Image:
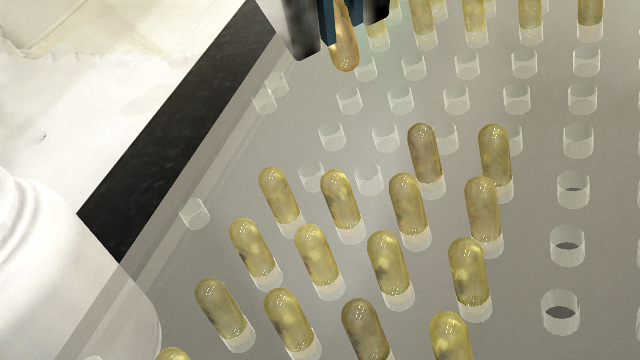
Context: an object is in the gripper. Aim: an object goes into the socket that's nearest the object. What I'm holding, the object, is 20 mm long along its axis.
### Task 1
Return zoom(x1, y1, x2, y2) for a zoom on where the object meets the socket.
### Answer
zoom(240, 0, 530, 290)
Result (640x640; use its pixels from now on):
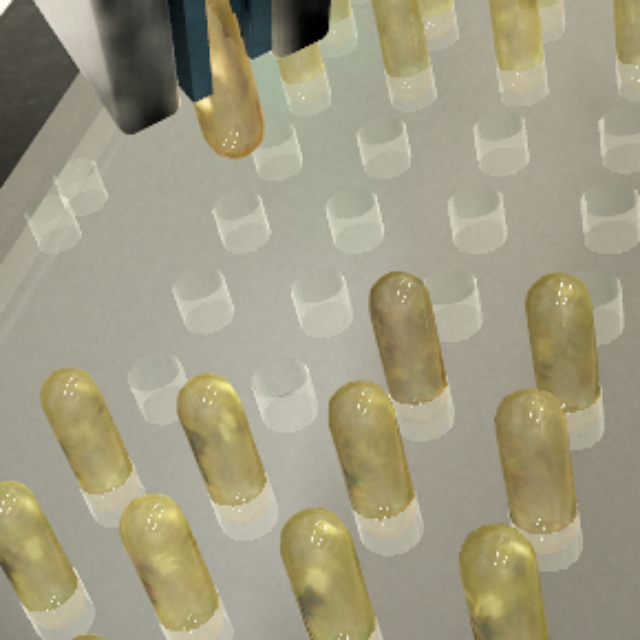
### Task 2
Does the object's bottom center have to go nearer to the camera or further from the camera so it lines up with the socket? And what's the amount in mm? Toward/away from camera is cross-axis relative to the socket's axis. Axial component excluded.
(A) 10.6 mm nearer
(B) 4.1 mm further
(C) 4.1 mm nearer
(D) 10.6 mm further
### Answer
C
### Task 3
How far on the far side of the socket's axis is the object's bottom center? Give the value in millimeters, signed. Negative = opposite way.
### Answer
4.1
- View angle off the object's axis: 53°
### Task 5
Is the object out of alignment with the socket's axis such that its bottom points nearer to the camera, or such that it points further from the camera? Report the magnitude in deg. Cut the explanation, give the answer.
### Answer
Further, 5°
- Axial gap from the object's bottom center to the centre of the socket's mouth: 26.3 mm
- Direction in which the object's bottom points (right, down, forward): [0.26, 0.64, 0.72]
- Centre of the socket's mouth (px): [279, 377]
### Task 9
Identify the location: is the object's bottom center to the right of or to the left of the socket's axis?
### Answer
Right
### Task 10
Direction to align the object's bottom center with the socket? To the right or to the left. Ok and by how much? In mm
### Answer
Left, 3.0 mm
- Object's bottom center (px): [241, 151]
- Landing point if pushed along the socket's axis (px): [298, 346]
